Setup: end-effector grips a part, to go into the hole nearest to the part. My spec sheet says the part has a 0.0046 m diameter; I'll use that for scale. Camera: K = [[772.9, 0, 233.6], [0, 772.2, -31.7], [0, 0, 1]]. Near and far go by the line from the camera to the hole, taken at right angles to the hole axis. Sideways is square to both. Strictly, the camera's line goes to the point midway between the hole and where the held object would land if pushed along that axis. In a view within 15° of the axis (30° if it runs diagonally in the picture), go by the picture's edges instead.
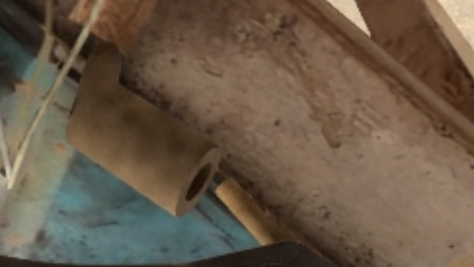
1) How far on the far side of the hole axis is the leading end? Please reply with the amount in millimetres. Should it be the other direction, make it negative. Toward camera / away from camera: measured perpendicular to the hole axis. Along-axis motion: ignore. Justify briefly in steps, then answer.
Leading end at x=223, y=185, hole at x=198, y=181
Gap along the axis ≈ 7.1 mm
Pushed straight in, it lands at x=195, y=167
Its miss has a component of 10.7 px nearer to the camera
Scale that way ≈ 1.33 px/mm
Offset = 10.7 / 1.33 = 8.0 mm
Answer: -8.0

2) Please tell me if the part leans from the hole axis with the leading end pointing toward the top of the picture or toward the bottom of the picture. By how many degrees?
up, 15°
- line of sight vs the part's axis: 75°
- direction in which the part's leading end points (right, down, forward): [-0.66, -0.61, 0.43]
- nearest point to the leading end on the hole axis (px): x=226, y=199
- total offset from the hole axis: 8.3 mm
